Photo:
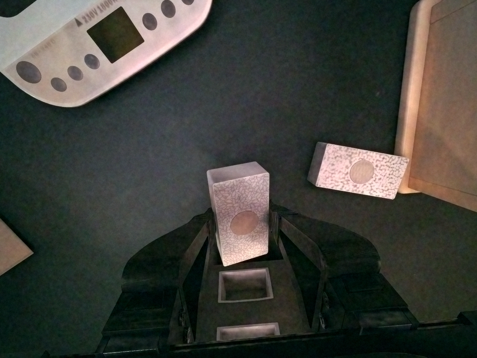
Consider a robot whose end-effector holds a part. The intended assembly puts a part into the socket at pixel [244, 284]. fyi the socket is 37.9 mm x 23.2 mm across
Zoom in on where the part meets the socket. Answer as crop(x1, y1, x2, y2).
crop(140, 140, 330, 330)
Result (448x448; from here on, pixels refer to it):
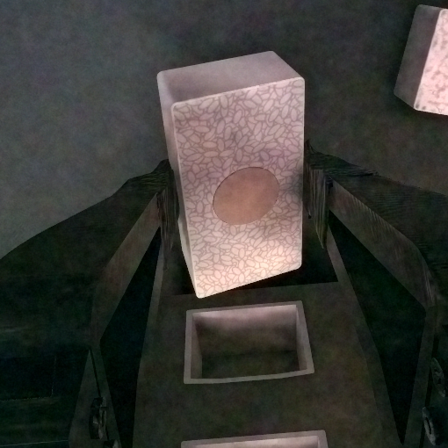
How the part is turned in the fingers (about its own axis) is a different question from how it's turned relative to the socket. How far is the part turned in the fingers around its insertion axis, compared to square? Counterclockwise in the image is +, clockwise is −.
15.4°
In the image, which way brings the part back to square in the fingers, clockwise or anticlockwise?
clockwise
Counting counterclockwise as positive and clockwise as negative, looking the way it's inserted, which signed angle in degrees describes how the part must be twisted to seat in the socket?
-16.1°
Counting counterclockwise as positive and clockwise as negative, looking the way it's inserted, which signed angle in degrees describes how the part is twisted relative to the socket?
16.1°
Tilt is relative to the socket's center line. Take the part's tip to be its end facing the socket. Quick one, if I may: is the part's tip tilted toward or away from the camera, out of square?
Toward
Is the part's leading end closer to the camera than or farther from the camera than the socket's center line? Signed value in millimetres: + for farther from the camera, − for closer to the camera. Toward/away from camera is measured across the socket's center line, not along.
14.9
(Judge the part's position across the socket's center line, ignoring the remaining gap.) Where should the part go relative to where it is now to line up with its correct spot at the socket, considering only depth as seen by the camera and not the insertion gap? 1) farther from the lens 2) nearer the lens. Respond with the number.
2
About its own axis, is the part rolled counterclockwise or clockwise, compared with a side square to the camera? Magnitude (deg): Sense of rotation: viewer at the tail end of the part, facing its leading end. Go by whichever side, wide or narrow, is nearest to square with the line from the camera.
Counterclockwise, 15.6°
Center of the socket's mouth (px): x=246, y=340
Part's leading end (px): x=240, y=260
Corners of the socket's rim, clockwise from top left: x=192, y=313, x=296, y=304, x=307, y=371, x=190, y=381
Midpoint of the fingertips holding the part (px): x=237, y=163
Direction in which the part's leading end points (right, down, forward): [0.06, 0.89, 0.46]
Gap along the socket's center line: 23.4 mm
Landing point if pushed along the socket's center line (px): x=244, y=300
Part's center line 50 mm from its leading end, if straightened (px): x=228, y=149
